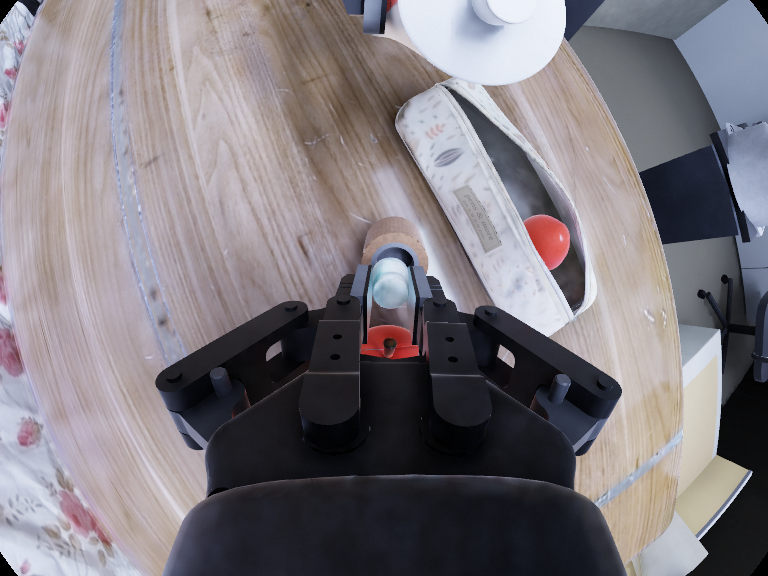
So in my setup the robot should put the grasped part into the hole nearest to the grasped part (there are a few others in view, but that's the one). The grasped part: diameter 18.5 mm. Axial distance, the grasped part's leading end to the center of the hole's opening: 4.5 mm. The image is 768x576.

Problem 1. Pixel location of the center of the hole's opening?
(394, 265)

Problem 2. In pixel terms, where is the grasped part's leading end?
(390, 274)

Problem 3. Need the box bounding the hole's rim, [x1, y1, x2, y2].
[375, 247, 414, 282]

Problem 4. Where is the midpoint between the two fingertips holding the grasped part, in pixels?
(389, 289)

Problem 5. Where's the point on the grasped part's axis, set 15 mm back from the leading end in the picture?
(390, 288)

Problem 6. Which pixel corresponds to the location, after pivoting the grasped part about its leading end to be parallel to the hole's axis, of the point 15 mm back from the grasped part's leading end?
(390, 288)

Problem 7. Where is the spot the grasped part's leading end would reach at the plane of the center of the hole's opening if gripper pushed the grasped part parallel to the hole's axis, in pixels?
(390, 271)

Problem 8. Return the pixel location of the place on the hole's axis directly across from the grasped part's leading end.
(395, 268)

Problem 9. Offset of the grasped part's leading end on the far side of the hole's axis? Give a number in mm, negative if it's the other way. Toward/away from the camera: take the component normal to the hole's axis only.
3

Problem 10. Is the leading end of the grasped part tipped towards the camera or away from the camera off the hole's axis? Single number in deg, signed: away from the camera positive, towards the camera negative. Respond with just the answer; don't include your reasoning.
0

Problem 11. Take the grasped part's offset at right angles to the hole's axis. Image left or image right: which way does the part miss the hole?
Image left

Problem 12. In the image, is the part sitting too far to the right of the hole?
No
